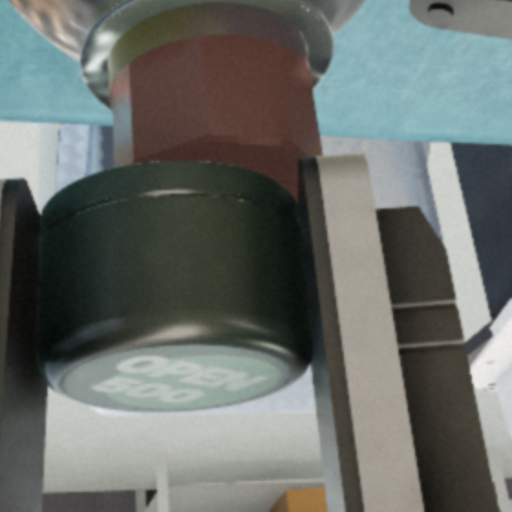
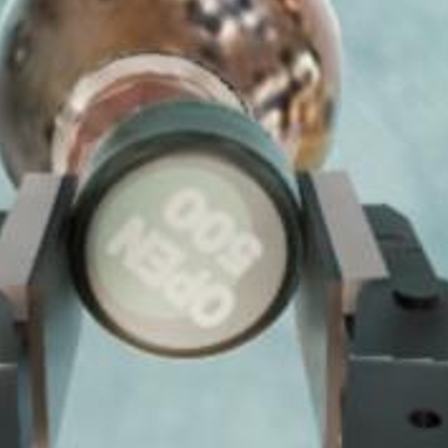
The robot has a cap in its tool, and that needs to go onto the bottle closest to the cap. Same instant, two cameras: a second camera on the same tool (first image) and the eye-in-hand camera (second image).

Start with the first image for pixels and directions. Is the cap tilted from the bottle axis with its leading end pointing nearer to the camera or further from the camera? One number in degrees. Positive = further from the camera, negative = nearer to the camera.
-2

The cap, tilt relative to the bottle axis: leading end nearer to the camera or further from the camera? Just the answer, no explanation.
Nearer

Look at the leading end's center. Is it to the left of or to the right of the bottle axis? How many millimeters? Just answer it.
Left, 6.1 mm

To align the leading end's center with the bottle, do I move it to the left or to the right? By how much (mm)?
Right, 6.1 mm

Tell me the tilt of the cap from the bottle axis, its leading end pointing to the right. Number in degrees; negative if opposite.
1

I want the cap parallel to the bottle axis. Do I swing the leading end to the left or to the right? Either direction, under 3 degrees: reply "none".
none
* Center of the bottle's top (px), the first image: (219, 187)
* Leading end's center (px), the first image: (169, 217)
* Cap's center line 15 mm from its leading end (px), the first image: (174, 345)
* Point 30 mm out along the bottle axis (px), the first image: (244, 448)
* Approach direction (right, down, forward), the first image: [-0.08, -0.83, 0.55]
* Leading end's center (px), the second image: (188, 202)
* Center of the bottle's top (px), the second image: (145, 194)
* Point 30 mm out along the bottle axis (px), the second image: (128, 286)
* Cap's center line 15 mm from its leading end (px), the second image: (187, 241)
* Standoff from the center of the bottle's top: 3.3 mm
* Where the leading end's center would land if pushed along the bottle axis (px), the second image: (189, 193)
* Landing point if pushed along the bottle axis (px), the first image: (168, 192)

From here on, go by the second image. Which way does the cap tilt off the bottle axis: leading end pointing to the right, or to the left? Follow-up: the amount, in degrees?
Left, 1 degree
